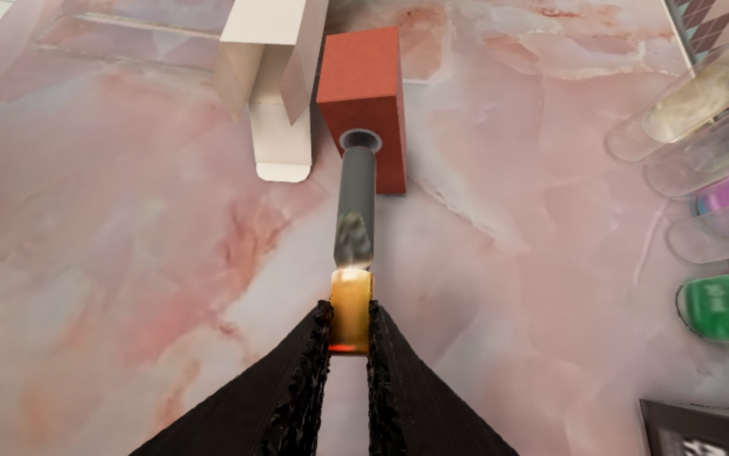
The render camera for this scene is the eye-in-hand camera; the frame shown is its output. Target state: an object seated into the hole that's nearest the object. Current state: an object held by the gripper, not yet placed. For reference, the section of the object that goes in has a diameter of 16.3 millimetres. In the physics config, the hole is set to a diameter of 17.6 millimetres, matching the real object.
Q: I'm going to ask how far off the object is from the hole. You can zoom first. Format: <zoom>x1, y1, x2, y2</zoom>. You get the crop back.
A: <zoom>250, 30, 490, 270</zoom>
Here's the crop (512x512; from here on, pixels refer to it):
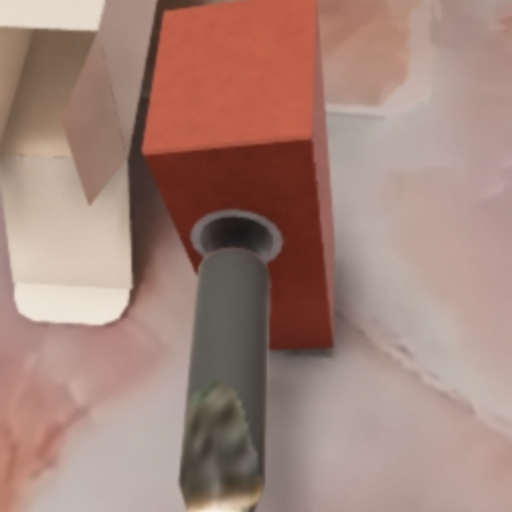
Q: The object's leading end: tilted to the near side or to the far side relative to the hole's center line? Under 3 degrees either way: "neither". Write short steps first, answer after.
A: Leading end at [233, 271]
50 mm back along its center line: [221, 477]
If it were straight, that would be at [216, 487]
The difference has a component of 8.0 px to the near side
At about 1.34 px/mm, that's 8.0 / 1.34 = 6.0 mm
Its tail end leans asin(6.0 / 50) = 7° that way, so its leading end points to the far side
Answer: far side
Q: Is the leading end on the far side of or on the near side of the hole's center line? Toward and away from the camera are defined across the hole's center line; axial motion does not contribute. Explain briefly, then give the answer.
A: Leading end at [233, 271], hole at [236, 241]
Gap along the axis ≈ 11.1 mm
Pushed straight in, it lands at [237, 231]
Its miss has a component of 9.8 px to the near side
Scale that way ≈ 2.72 px/mm
Offset = 9.8 / 2.72 = 3.6 mm
Answer: near side
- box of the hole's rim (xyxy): [199, 216, 273, 263]
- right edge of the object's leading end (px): [269, 274]
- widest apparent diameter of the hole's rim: 74 px
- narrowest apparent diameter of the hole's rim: 47 px
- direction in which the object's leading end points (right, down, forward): [0.04, -0.89, 0.46]
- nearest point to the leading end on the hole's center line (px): [233, 281]
